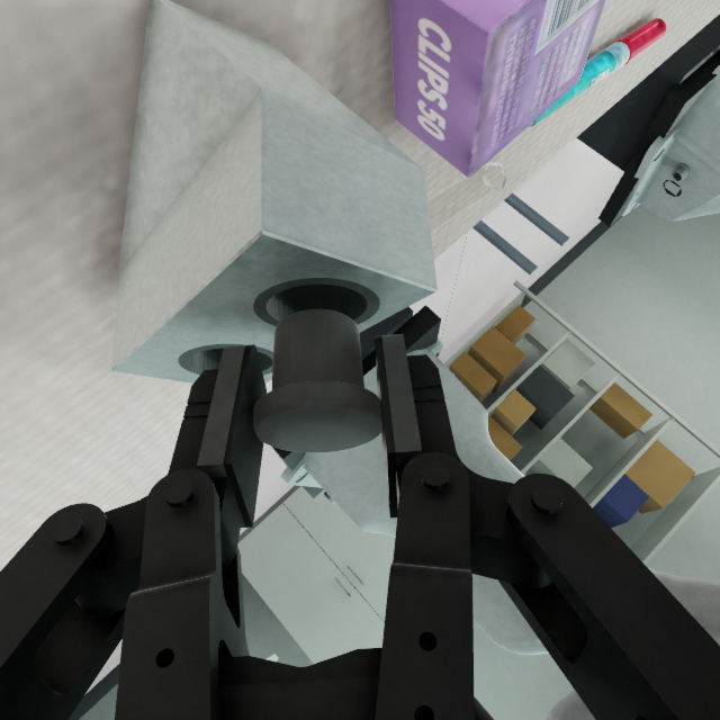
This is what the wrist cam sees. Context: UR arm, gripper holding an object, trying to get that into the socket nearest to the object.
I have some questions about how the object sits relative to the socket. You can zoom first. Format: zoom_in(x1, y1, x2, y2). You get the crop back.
zoom_in(140, 270, 400, 530)
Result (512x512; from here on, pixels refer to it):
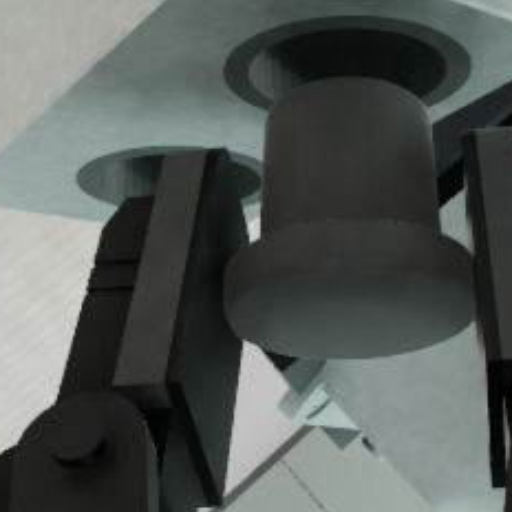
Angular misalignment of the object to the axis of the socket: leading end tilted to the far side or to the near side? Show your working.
Leading end at (348, 118)
20 mm back along its center line: (351, 259)
If it were straight, that would be at (353, 268)
The difference has a component of 7.0 px to the near side
At about 2.22 px/mm, that's 7.0 / 2.22 = 3.2 mm
Its back end leans asin(3.2 / 20) = 9° that way, so its leading end points to the far side
=> far side
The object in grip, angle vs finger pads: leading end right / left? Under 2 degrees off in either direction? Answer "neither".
neither
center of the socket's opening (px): (348, 74)
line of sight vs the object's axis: 58 degrees
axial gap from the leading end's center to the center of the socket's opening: 6.3 mm
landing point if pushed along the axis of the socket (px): (346, 73)
